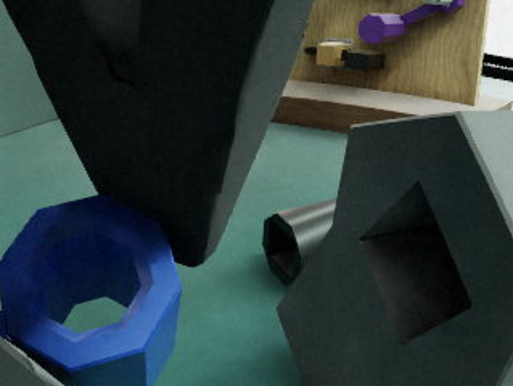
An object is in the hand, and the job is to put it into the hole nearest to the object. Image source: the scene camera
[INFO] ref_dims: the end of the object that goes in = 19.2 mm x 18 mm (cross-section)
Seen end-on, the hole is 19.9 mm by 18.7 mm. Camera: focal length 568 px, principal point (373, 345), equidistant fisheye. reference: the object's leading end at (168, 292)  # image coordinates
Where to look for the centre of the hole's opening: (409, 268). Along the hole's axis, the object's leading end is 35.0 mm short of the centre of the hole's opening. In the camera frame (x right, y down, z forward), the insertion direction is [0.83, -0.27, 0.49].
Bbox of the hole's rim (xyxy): [358, 179, 473, 345]
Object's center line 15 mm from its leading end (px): (44, 326)
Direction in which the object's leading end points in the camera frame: [0.85, -0.27, 0.45]
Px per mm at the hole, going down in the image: 6.8
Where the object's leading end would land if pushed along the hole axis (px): (411, 234)
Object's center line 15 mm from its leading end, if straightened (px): (44, 327)
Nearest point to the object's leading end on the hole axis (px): (174, 332)

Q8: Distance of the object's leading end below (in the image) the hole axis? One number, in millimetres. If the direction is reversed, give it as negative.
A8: -4.7

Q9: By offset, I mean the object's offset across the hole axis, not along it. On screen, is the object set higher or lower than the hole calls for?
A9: higher

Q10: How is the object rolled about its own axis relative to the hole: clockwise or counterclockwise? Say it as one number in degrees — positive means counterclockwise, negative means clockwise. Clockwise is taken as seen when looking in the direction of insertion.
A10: 5

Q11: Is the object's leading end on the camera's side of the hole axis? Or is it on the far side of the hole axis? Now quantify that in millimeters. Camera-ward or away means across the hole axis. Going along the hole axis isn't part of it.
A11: Camera's side, 2.6 mm

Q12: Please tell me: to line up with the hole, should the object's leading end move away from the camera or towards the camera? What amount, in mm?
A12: Away, 2.6 mm
